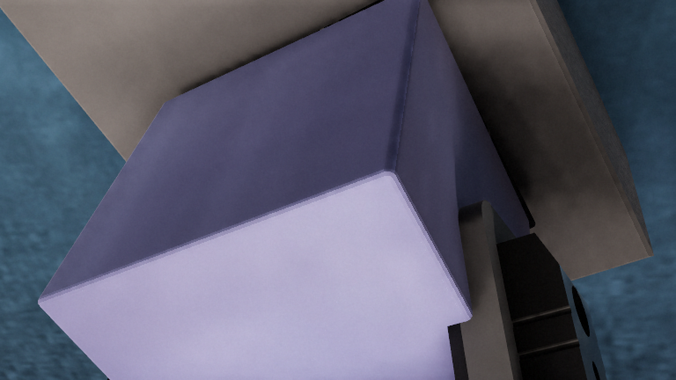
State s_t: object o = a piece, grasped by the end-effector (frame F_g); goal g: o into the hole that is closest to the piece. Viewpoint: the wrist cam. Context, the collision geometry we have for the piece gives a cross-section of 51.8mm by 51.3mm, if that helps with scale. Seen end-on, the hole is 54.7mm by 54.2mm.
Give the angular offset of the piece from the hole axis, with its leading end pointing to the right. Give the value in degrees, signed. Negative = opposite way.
-1
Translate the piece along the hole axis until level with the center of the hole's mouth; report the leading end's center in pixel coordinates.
(355, 155)
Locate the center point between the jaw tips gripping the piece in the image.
(325, 313)
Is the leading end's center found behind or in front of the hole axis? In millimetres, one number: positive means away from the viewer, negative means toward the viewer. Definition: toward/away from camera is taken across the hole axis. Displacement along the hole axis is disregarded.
-3.5
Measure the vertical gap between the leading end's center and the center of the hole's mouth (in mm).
2.9 mm
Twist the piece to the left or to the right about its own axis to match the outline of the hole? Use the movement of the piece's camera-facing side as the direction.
Left
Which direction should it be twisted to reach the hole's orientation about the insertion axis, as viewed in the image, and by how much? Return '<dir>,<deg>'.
counterclockwise,2
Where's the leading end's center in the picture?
(353, 163)
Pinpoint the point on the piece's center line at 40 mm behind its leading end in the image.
(318, 319)
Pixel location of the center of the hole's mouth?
(353, 170)
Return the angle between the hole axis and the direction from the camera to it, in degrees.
35°
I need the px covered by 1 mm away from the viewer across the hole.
4.4
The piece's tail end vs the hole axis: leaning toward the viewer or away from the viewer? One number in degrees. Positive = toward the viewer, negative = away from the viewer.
0
